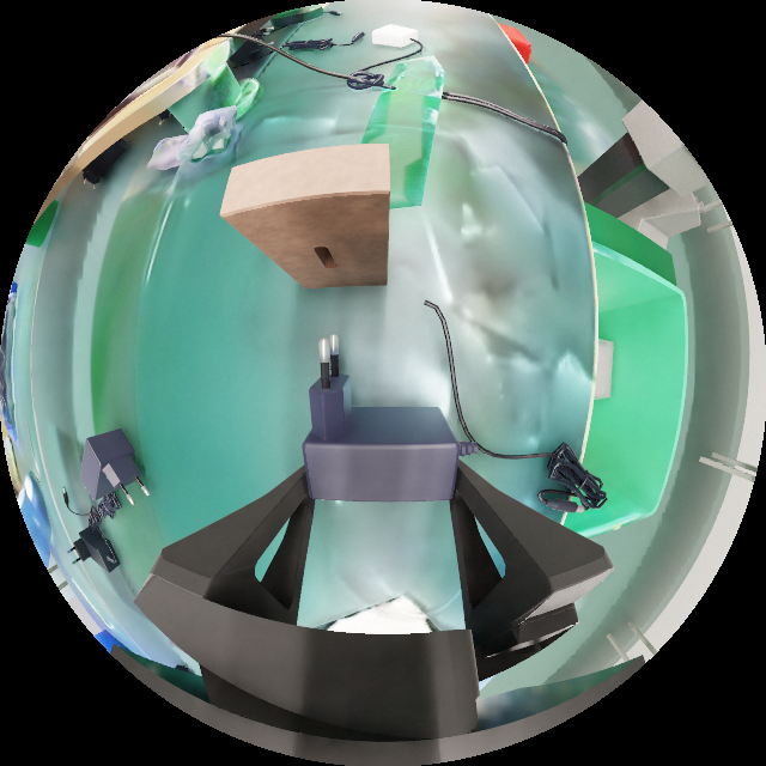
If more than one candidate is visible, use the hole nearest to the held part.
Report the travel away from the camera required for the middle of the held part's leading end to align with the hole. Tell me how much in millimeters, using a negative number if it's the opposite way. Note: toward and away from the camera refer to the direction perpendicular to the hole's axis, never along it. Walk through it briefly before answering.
Leading end at (329, 335), hole at (326, 258)
Gap along the axis ≈ 31.4 mm
Pushed straight in, it lands at (330, 262)
Its miss has a component of 3.9 px farther from the camera
Scale that way ≈ 0.87 px/mm
Offset = 3.9 / 0.87 = 4.5 mm
=> -4.5

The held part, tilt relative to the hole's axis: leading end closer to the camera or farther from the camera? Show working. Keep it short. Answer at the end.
If it were straight, the held part would be seen about 84° from end-on
It's seen about 94° from end-on
Its rear end leans 94 - 84 = 10° farther from the camera, so its leading end points closer to the camera
=> closer

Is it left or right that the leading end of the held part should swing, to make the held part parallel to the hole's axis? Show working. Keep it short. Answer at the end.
Leading end at (329, 335)
50 mm back along its center line: (335, 447)
If it were straight, that would be at (332, 455)
The difference has a component of 3.5 px right
At about 2.26 px/mm, that's 3.5 / 2.26 = 1.5 mm
Its rear end leans asin(1.5 / 50) = 2° that way, so its leading end points left
=> right

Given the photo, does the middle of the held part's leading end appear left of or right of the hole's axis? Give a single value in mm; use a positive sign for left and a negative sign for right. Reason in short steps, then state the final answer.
Leading end at (329, 335), hole at (326, 258)
Gap along the axis ≈ 31.4 mm
Pushed straight in, it lands at (330, 262)
Its miss has a component of 4.3 px right
Scale that way ≈ 2.42 px/mm
Offset = 4.3 / 2.42 = 1.8 mm
=> -1.8
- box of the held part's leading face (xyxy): [319, 333, 337, 338]
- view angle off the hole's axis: 68°
